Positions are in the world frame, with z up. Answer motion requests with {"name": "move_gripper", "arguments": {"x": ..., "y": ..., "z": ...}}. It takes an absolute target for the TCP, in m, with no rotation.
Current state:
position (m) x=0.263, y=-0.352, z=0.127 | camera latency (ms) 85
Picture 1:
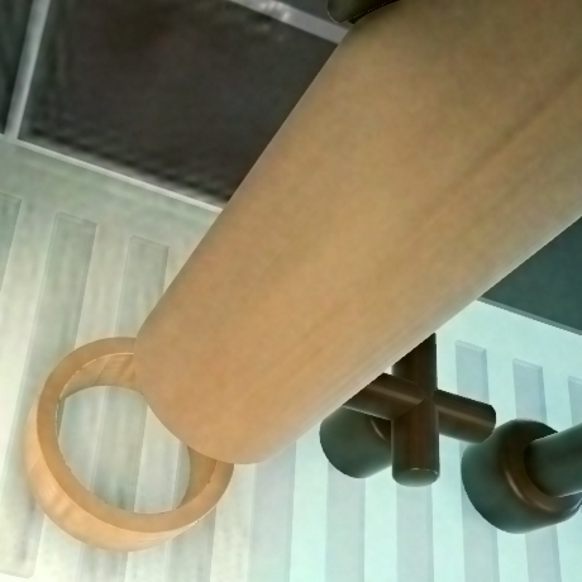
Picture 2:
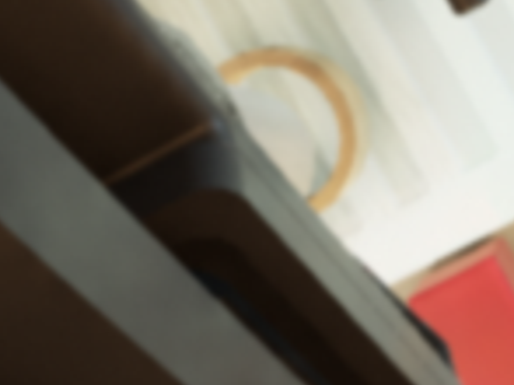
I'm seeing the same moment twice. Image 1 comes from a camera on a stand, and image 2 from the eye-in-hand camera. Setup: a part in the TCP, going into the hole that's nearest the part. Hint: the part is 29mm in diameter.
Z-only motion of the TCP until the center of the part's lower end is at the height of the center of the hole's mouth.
{"name": "move_gripper", "arguments": {"x": 0.263, "y": -0.352, "z": 0.098}}
